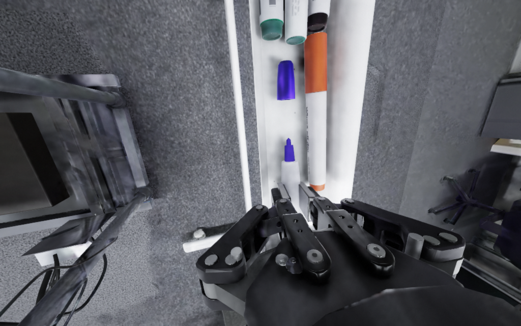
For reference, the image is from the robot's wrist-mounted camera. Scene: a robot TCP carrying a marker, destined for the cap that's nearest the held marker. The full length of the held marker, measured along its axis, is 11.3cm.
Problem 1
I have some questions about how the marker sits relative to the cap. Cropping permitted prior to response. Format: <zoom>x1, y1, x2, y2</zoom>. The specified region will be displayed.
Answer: <zoom>240, 90, 340, 190</zoom>
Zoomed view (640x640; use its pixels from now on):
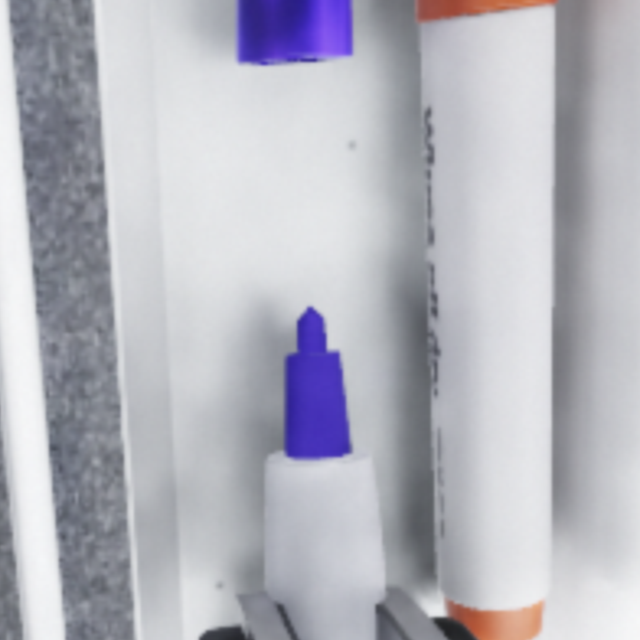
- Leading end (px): (310, 304)
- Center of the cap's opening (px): (294, 61)
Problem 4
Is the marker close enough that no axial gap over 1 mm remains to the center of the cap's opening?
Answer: No
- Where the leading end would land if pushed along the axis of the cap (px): (307, 61)
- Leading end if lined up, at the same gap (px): (297, 310)
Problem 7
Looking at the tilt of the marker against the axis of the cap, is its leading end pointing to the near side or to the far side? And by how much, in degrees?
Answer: Far side, 8 degrees
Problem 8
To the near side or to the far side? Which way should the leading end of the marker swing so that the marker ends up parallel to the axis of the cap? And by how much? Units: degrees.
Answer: Near side, 8 degrees
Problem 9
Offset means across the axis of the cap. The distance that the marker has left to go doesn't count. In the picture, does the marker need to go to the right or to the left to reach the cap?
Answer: It needs to go to the left.
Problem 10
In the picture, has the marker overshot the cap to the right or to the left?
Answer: It has overshot to the right.
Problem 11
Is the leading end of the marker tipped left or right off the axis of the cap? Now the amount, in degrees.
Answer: Left, 3 degrees
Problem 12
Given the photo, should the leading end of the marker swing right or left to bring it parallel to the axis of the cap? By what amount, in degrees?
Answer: Right, 3 degrees
